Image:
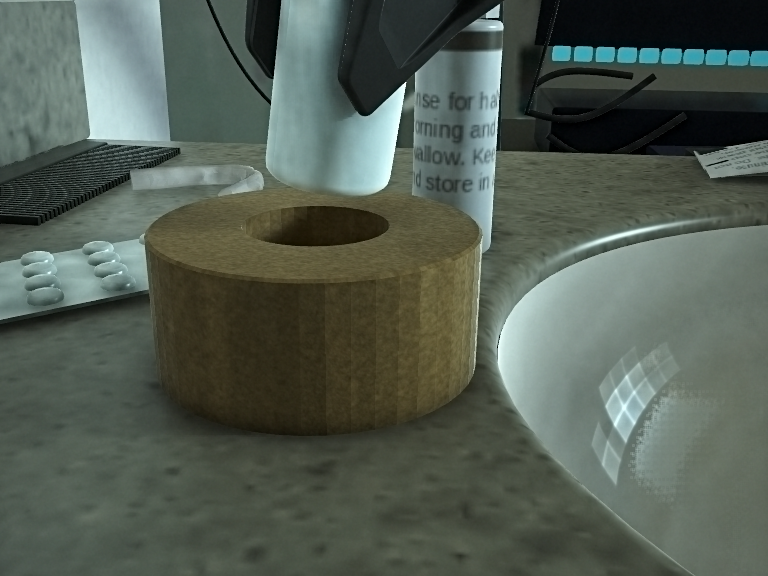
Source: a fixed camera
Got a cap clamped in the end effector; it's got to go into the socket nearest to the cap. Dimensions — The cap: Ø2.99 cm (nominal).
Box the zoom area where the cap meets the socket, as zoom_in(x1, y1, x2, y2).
zoom_in(140, 0, 480, 340)
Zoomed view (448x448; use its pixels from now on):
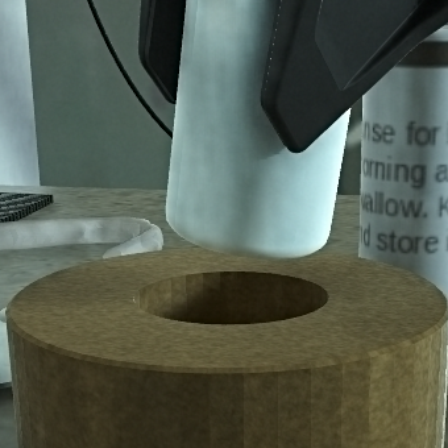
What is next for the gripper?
Tilt the cap's tail end 8° to the left and 6° further from the camera, pivoting on its bottom. Move the cap 2.8 mm to the left and 8.5 mm nearer to the camera. Then push it straight in.
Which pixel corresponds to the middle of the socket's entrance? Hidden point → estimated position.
(232, 295)
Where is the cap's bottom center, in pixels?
(246, 233)
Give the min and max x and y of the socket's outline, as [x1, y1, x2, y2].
[134, 271, 328, 324]
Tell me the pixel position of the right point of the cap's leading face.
(325, 244)
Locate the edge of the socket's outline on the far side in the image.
(232, 271)
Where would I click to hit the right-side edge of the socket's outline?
(328, 294)
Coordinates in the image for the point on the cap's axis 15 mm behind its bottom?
(257, 153)
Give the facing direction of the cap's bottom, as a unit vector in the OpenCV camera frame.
[-0.16, 0.89, 0.42]
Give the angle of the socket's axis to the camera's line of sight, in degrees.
74
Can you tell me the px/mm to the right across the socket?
5.6
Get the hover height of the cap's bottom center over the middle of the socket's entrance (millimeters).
9.3
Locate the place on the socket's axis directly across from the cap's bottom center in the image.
(231, 244)
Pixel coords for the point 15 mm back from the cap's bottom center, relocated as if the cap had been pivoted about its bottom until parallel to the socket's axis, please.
(245, 150)
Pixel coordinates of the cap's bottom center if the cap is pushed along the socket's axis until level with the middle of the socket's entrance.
(247, 283)
